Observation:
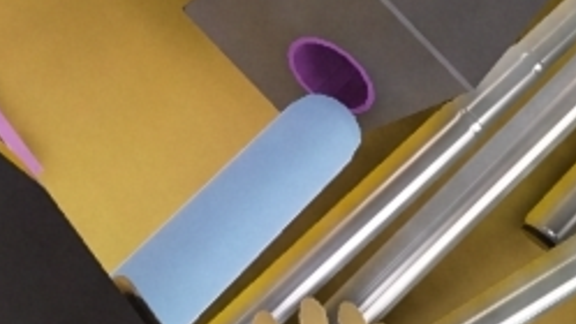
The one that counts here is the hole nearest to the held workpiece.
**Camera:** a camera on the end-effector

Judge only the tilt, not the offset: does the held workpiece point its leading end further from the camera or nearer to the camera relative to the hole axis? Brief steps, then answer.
Leading end at [331, 120]
30 mm back along its center line: [213, 236]
If it were straight, that would be at [216, 248]
The difference has a component of 5.8 px nearer to the camera
At about 2.44 px/mm, that's 5.8 / 2.44 = 2.4 mm
Its rear end leans asin(2.4 / 30) = 5° that way, so its leading end points further from the camera
=> Further
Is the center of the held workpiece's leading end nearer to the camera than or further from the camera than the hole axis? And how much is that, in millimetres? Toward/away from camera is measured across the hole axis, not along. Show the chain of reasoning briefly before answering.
Leading end at [331, 120], hole at [329, 76]
Gap along the axis ≈ 5.1 mm
Pushed straight in, it lands at [350, 100]
Its miss has a component of 5.7 px further from the camera
Scale that way ≈ 3.38 px/mm
Offset = 5.7 / 3.38 = 1.7 mm
=> 1.7 mm further
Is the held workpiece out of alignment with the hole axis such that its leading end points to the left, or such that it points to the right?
Right
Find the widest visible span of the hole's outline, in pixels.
87
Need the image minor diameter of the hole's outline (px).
47
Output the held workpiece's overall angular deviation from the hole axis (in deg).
5
